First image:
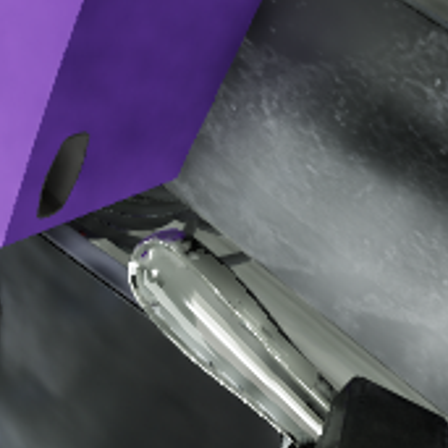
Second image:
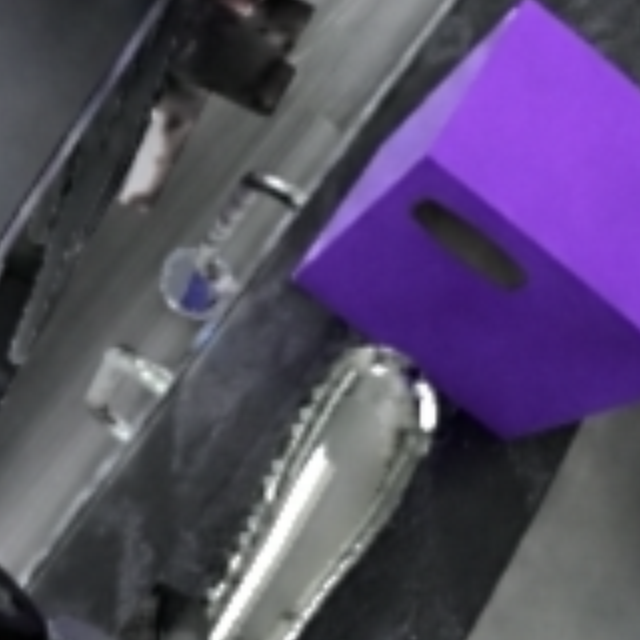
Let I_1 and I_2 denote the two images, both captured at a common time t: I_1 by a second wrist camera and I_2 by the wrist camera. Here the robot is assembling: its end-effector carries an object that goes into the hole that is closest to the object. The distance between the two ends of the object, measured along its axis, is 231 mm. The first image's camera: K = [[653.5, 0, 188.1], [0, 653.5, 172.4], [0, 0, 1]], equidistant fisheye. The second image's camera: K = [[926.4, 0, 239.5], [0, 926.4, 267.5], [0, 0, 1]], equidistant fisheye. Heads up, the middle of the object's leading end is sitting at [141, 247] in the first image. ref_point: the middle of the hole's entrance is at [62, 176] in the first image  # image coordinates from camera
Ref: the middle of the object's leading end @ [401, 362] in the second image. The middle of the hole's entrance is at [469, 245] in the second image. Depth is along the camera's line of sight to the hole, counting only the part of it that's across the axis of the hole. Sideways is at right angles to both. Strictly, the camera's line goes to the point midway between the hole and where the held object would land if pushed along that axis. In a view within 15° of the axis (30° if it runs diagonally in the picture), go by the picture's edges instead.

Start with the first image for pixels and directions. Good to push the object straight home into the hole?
No. Swing the object's back end 4 degrees toward the top of the picture and 4 degrees away from the viewer, pivoting on its leading end. Then guide it straight in.
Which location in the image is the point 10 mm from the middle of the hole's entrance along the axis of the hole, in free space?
[92, 203]
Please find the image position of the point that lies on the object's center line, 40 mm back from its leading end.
[279, 384]
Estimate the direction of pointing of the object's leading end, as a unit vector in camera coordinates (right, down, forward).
[-0.67, -0.61, 0.43]
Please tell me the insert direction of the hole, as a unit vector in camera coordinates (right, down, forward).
[-0.73, -0.58, 0.36]
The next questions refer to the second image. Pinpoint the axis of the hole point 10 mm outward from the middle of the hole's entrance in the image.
[443, 289]
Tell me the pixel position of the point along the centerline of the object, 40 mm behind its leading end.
[273, 576]
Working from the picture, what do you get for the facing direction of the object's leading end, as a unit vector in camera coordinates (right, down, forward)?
[0.52, -0.70, 0.48]
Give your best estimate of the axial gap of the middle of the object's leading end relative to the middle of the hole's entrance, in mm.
25.3 mm
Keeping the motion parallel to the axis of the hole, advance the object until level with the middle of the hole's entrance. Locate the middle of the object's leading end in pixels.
[470, 245]
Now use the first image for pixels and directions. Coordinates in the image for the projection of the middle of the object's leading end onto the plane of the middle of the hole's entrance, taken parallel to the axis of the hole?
[61, 176]
